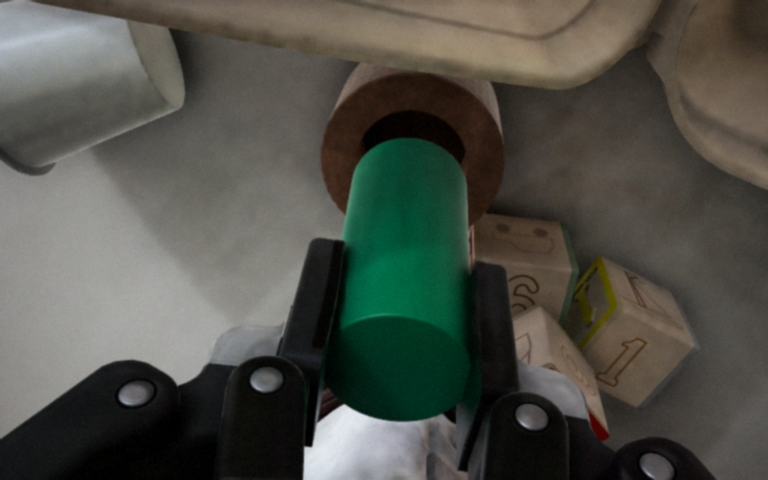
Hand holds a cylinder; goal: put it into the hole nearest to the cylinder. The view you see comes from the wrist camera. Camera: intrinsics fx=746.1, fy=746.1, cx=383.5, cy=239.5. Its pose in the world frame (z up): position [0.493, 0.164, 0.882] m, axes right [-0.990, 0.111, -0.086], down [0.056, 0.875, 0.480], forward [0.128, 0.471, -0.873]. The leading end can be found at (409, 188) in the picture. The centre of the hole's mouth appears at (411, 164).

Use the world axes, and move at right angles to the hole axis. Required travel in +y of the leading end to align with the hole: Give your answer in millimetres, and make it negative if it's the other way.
0.7

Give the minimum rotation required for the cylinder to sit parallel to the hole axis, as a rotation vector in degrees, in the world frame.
[9, 0, 0]

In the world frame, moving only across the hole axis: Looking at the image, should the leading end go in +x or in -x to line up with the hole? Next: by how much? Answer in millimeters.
+x, 0.3 mm

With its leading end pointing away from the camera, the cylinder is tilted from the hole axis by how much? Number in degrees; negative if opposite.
-8

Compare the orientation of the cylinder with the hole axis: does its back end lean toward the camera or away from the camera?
away

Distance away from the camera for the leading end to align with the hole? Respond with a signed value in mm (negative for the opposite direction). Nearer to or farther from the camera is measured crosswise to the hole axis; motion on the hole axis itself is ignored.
0.8

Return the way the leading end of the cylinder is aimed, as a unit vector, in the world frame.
[0.00, -0.15, -0.99]

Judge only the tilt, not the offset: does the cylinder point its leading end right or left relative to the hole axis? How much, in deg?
left, 2°

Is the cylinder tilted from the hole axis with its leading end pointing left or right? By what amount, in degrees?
left, 2°

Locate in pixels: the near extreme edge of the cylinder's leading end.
(416, 137)

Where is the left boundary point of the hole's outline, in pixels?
(355, 157)

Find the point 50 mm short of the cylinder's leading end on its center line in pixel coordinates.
(398, 330)

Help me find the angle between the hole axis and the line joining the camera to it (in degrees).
23°

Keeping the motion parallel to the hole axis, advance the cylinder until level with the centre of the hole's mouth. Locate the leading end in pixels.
(412, 161)

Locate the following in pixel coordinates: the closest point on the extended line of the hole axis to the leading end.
(408, 190)
